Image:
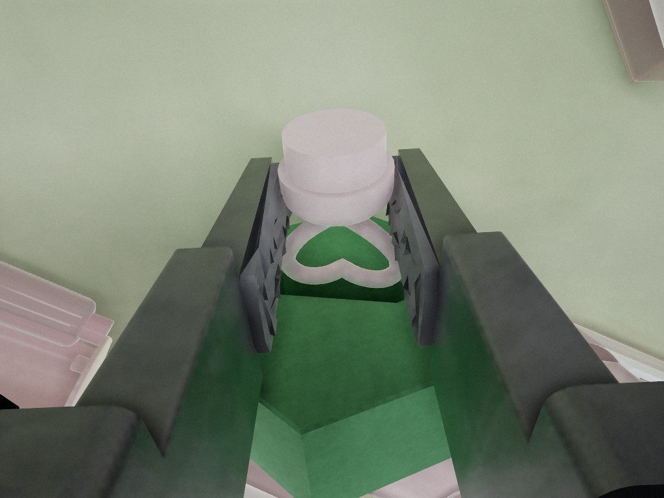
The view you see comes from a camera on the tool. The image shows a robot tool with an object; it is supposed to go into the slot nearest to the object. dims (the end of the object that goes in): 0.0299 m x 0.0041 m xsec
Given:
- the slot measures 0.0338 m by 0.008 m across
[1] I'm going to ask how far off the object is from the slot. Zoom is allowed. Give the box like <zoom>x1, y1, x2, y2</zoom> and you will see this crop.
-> <zoom>190, 100, 450, 360</zoom>
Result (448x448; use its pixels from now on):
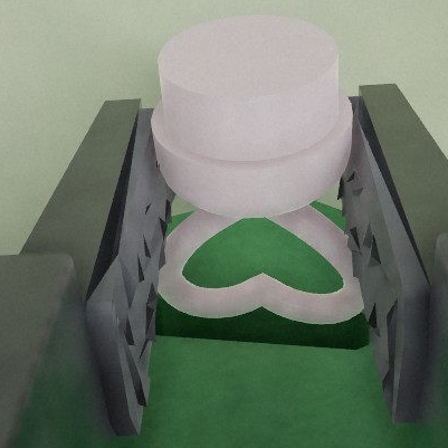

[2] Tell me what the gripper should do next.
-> Swing the object's rear end 6.5° farther from the camera, pivoting on its leading end. Move the object 1.8 mm left. Then slide it straight in.

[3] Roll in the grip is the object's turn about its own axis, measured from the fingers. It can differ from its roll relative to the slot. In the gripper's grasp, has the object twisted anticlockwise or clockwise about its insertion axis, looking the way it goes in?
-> Clockwise

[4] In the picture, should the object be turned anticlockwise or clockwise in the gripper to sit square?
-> anticlockwise

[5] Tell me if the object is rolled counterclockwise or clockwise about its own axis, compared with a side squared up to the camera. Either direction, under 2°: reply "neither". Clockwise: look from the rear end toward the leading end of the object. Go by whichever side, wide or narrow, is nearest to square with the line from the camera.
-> clockwise

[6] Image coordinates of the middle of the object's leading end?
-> [263, 316]

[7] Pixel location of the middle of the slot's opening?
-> [251, 322]

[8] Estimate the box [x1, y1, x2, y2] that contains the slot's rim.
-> [134, 299, 374, 349]

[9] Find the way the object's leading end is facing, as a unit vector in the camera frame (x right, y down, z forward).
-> [0.06, 0.75, 0.66]

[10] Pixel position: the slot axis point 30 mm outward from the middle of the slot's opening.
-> [239, 123]

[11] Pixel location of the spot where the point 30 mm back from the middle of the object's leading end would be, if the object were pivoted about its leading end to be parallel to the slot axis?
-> [254, 116]

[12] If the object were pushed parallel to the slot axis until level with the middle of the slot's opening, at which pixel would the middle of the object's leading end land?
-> [264, 319]

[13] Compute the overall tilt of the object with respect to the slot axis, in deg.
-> 6.5°
